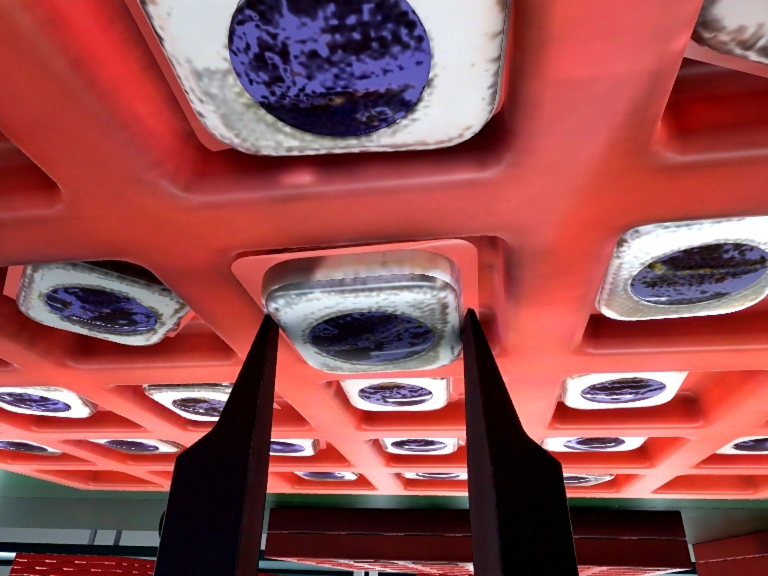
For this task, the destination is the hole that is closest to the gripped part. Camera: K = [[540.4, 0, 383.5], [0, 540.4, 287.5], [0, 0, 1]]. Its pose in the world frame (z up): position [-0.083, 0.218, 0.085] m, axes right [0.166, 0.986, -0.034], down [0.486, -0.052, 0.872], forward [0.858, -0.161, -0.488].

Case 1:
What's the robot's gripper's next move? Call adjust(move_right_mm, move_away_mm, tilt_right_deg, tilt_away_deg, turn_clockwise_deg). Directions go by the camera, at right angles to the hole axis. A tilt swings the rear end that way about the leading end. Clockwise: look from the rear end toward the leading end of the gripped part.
adjust(3.3, 10.6, -2, 0, 0)
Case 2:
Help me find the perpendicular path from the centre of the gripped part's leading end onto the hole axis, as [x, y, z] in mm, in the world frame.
[11.1, 1.2, 0.0]
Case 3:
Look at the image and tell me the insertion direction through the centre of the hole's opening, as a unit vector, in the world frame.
[0.00, 0.00, -1.00]
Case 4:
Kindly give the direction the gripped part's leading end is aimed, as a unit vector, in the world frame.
[0.00, -0.03, -1.00]
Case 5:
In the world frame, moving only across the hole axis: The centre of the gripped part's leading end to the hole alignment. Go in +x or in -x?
+x
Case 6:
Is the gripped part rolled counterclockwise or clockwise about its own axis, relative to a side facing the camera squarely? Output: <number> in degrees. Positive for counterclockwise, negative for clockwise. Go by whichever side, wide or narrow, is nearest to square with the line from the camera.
11
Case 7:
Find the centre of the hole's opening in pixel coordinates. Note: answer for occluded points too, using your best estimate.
(386, 313)
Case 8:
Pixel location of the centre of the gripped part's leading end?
(372, 297)
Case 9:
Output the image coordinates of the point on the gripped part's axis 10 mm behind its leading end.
(372, 340)
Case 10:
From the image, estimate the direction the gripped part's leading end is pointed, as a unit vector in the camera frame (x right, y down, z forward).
[0.00, -0.87, 0.49]
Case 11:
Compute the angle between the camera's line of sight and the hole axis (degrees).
64°
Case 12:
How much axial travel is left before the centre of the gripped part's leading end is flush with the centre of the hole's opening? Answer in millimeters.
1.5 mm
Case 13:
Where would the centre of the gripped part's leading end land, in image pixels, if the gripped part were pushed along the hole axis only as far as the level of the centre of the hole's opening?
(372, 291)
